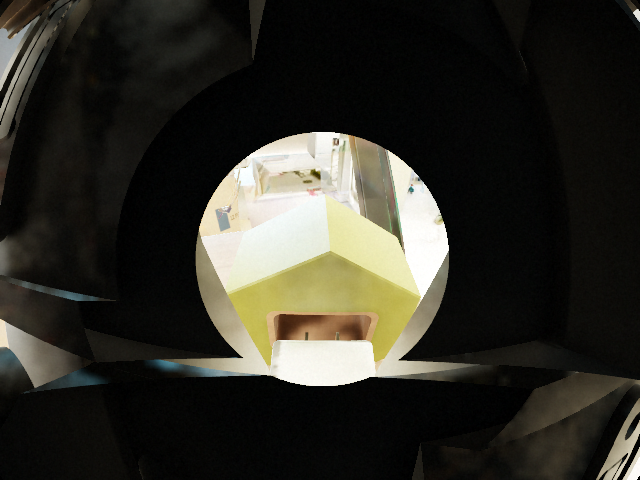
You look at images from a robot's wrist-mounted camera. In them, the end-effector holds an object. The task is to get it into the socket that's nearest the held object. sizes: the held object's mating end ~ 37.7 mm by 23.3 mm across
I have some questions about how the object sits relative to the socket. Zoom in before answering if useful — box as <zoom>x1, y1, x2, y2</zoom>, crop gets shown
<zoom>260, 270, 420, 430</zoom>
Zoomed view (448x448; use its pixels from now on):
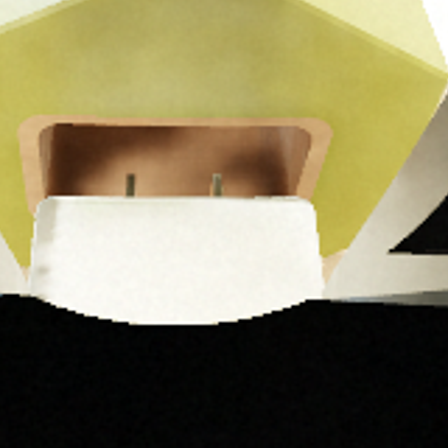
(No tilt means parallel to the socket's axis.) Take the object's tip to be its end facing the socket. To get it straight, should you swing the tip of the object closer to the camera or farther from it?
farther
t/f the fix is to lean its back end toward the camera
true
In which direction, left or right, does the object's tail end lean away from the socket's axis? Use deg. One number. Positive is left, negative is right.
1
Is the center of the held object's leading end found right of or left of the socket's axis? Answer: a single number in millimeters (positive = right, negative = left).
0.2
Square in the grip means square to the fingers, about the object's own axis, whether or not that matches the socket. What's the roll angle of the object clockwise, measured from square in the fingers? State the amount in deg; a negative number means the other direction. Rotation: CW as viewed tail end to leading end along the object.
1
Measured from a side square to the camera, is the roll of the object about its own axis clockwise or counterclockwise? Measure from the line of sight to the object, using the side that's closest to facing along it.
Clockwise
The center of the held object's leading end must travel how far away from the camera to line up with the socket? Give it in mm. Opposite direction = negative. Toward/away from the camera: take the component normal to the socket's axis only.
-0.4
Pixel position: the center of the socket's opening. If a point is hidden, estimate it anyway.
(172, 177)
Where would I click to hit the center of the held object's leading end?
(174, 183)
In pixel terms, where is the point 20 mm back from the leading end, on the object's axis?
(175, 305)
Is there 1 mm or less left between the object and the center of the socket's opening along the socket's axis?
Yes
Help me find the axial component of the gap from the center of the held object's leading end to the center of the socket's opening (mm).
0.9 mm
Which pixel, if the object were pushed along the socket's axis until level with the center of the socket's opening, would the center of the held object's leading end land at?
(173, 179)
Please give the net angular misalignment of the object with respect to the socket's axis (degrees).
4°
